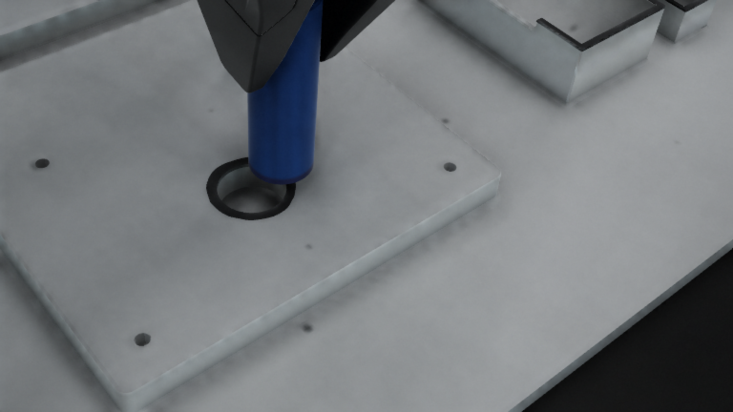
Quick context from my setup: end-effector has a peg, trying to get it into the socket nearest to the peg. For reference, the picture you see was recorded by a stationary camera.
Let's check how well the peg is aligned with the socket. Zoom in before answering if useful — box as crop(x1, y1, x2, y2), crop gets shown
crop(140, 50, 390, 300)
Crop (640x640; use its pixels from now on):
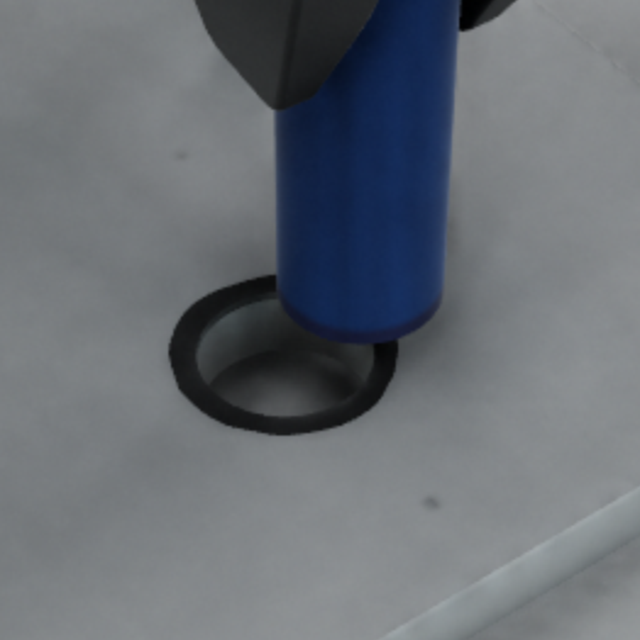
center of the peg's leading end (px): (360, 289)
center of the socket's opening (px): (285, 352)
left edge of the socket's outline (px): (195, 353)
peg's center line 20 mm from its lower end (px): (363, 130)
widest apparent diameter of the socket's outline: 178 px
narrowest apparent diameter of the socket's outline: 124 px
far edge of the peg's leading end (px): (359, 232)
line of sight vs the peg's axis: 46°
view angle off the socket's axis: 45°
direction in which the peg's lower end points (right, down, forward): [-0.08, 0.68, 0.72]
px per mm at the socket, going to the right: 10.4
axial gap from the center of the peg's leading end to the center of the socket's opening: 5.3 mm
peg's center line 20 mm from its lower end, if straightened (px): (361, 129)
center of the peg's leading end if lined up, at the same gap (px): (284, 313)
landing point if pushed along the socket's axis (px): (360, 328)

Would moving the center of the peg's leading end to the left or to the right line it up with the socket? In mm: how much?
left, 7.2 mm

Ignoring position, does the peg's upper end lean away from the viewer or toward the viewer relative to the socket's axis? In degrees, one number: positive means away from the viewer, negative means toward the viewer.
-1

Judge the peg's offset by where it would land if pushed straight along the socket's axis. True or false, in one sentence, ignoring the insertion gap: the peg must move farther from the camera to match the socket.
False, it must not move farther from the camera.
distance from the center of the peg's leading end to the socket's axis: 7.9 mm
